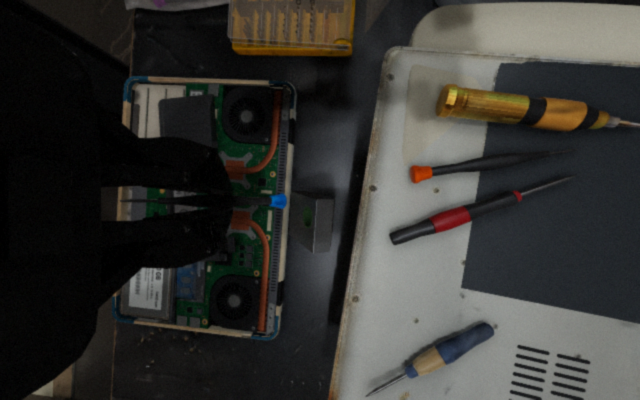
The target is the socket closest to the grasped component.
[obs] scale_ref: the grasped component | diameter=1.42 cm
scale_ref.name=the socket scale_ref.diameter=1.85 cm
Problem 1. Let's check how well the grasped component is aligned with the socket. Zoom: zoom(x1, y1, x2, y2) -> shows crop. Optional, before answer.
zoom(230, 140, 340, 250)
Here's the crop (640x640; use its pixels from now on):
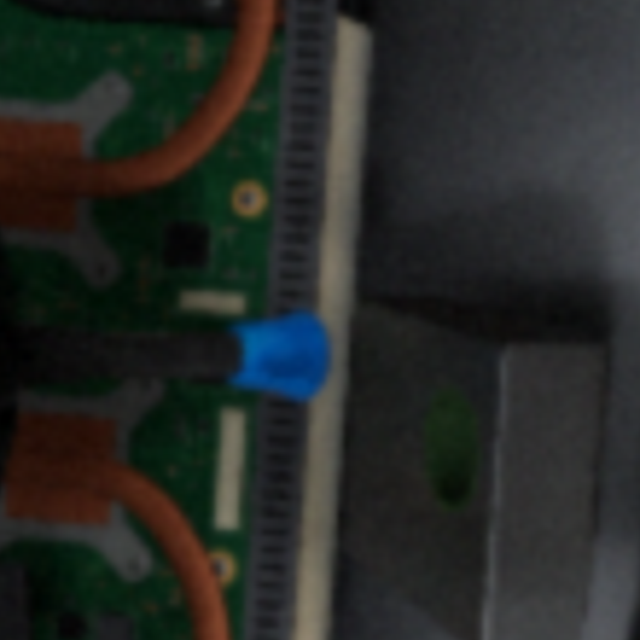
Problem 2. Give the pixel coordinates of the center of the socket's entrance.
(450, 450)
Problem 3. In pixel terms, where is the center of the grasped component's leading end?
(313, 355)
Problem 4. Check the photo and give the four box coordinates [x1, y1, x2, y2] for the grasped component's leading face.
[294, 311, 333, 399]
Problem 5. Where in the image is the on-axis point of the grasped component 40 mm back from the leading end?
(63, 354)
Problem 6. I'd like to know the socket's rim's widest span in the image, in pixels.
110 px
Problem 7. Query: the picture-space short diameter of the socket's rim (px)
48 px
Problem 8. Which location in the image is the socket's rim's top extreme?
(449, 395)
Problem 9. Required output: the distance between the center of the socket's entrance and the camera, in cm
22.9 cm
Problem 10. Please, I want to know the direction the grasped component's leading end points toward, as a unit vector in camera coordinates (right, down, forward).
[0.82, 0.00, 0.57]
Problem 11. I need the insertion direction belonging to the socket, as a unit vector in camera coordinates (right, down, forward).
[0.87, -0.01, 0.49]
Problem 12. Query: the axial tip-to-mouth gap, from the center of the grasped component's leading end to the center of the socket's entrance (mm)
23.8 mm
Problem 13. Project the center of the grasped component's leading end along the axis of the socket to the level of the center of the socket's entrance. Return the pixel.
(444, 353)
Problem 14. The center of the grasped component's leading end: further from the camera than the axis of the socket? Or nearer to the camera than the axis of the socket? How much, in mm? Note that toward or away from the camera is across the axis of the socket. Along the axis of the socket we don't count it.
Unclear from this view: probably between 4.0 mm nearer and 6.0 mm further. I'd look again from closer, or from another side.
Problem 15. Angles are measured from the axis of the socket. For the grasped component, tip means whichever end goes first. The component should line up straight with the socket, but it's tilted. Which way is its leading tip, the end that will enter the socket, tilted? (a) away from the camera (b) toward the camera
a
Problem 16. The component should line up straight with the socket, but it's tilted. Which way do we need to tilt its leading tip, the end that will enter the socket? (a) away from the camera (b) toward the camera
b
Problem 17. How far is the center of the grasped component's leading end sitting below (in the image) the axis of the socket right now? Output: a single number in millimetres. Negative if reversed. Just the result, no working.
-16.6
